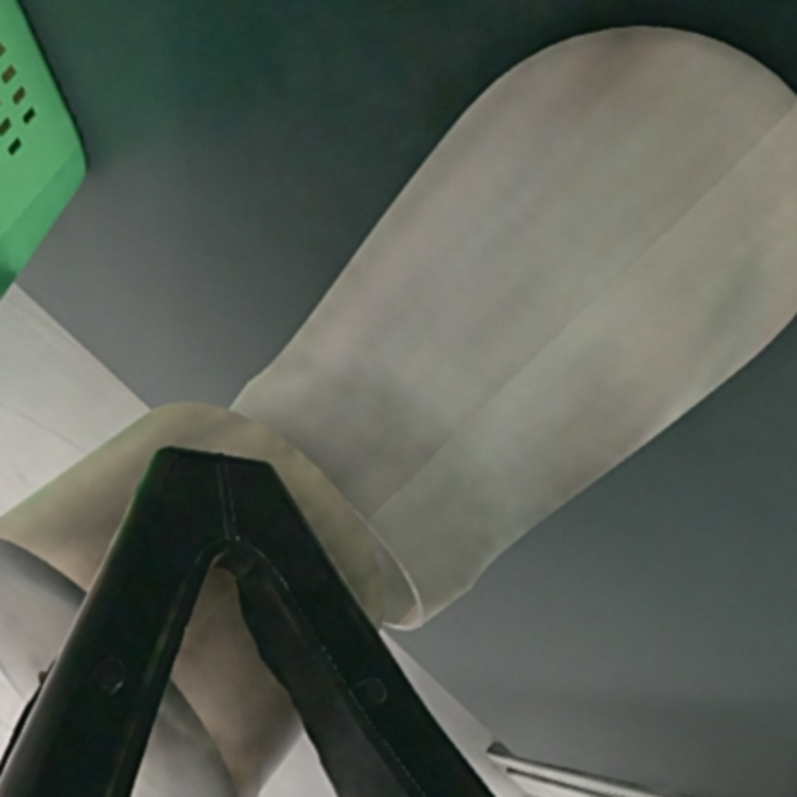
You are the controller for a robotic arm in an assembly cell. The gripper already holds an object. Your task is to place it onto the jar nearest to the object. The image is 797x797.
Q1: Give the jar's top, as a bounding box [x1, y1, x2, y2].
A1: [207, 425, 423, 631]

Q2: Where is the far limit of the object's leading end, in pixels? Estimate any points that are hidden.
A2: [187, 601]

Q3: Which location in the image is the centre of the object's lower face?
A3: [237, 546]

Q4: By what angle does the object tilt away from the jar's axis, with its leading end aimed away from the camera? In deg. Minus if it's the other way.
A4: 23

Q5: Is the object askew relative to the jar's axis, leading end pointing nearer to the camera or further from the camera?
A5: further

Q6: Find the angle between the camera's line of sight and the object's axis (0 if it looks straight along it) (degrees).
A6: 56

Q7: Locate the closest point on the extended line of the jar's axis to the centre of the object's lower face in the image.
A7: [261, 579]

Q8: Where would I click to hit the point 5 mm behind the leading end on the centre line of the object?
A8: [218, 565]

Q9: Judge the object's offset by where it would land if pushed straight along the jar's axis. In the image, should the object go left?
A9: No

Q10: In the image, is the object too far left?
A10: Yes

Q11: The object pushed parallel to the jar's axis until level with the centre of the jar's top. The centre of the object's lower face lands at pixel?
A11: [287, 497]

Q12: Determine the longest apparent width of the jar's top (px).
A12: 287

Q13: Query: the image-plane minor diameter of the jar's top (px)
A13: 83

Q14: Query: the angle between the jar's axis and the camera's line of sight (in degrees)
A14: 74

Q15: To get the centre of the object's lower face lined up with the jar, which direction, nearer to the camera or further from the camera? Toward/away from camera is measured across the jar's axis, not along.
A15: further

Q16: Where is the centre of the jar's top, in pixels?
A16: [308, 531]
